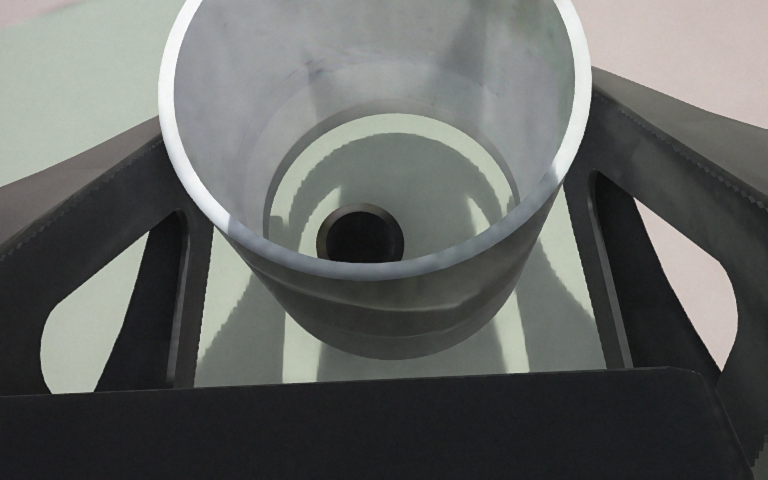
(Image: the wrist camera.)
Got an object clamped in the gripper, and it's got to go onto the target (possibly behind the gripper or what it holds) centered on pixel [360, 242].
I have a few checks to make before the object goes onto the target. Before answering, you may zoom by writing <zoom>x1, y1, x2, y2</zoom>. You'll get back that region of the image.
<zoom>190, 60, 580, 450</zoom>
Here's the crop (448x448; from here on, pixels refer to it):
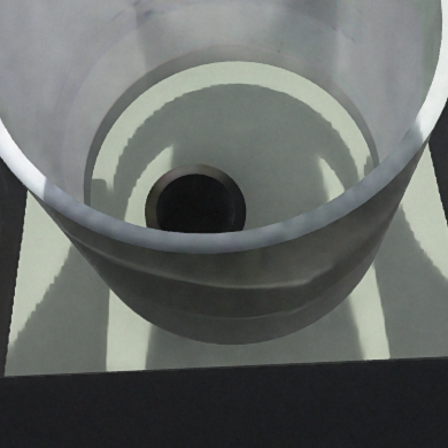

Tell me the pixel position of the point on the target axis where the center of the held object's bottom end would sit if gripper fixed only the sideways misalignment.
(195, 203)

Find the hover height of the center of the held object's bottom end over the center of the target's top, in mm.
3

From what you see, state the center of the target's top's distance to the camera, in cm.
14.8 cm

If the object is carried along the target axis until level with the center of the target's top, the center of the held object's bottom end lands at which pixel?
(231, 196)

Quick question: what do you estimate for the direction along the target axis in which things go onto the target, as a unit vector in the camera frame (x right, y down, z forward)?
[-0.04, 0.33, 0.94]

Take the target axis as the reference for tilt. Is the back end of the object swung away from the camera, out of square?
No

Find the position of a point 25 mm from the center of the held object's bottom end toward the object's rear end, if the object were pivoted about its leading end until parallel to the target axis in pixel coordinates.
(241, 130)

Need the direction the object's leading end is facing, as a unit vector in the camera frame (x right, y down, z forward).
[0.06, 0.31, 0.95]

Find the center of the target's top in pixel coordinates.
(195, 209)

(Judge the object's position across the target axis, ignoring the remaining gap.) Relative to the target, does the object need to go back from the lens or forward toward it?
Forward toward the lens, 3 mm.

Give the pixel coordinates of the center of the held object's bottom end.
(232, 190)

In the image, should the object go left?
Yes

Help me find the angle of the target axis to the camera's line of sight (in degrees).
19.1
